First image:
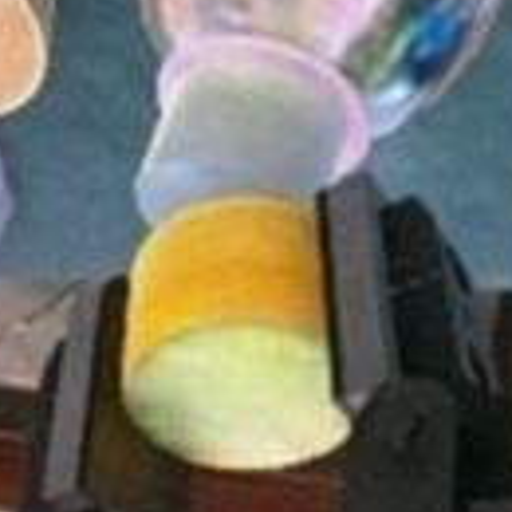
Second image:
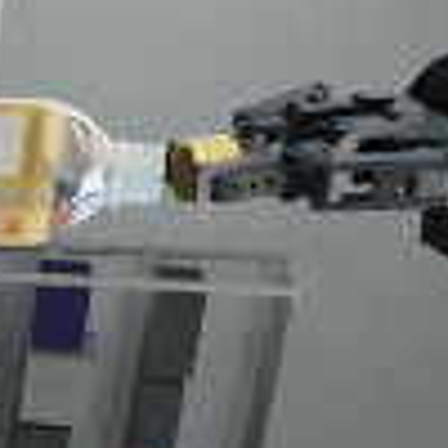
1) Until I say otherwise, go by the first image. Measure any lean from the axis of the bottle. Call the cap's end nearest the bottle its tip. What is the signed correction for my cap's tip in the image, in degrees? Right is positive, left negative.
13°
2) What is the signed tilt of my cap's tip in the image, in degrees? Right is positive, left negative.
-13°
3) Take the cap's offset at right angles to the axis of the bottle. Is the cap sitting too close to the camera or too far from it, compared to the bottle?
Too close
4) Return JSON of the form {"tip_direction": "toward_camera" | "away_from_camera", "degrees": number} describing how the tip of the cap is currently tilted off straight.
{"tip_direction": "away_from_camera", "degrees": 18}
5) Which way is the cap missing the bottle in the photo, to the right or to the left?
It's missing it to the right.
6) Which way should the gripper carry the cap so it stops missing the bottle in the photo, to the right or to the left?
It should carry it to the left.
